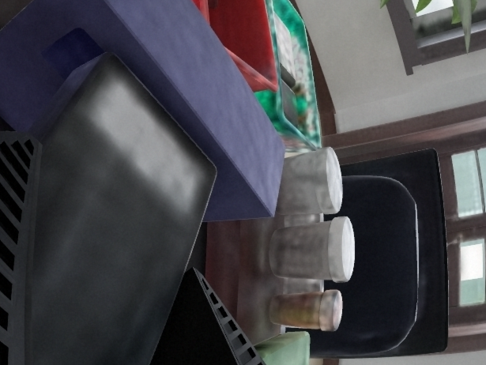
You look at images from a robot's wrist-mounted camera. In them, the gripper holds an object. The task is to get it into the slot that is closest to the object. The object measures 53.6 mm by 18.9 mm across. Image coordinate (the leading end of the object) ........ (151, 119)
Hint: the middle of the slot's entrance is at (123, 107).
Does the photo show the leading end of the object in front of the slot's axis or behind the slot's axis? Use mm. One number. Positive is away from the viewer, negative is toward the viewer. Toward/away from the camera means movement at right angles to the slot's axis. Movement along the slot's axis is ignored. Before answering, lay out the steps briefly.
Leading end at (151, 119), slot at (123, 107)
Gap along the axis ≈ 1.8 mm
Pushed straight in, it lands at (153, 115)
Its miss has a component of 6.8 px toward the viewer
Scale that way ≈ 1.99 px/mm
Offset = 6.8 / 1.99 = 3.4 mm
=> -3.4
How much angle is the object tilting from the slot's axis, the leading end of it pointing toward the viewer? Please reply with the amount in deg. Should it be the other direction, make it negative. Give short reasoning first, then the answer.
If it were straight, the object would be seen about 52° from end-on
It's seen about 51° from end-on
Its rear end leans 52 - 51 = 1° toward the viewer, so its leading end points away from the viewer
=> -1
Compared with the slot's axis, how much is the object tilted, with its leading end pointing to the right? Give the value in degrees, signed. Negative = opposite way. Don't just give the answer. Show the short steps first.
Leading end at (151, 119)
50 mm back along its center line: (78, 266)
If it were straight, that would be at (79, 267)
The difference has a component of 1.7 px to the left
At about 4.18 px/mm, that's 1.7 / 4.18 = 0.4 mm
Its rear end leans asin(0.4 / 50) = 0° that way
=> 0
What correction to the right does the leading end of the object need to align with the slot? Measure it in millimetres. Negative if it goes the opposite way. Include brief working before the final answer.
Leading end at (151, 119), slot at (123, 107)
Gap along the axis ≈ 1.8 mm
Pushed straight in, it lands at (153, 115)
Its miss has a component of 30.1 px to the right
Scale that way ≈ 3.19 px/mm
Offset = 30.1 / 3.19 = 9.4 mm
=> -9.4
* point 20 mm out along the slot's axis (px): (96, 155)
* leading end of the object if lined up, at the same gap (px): (121, 111)
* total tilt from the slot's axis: 1°
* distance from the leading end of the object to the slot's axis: 10.1 mm
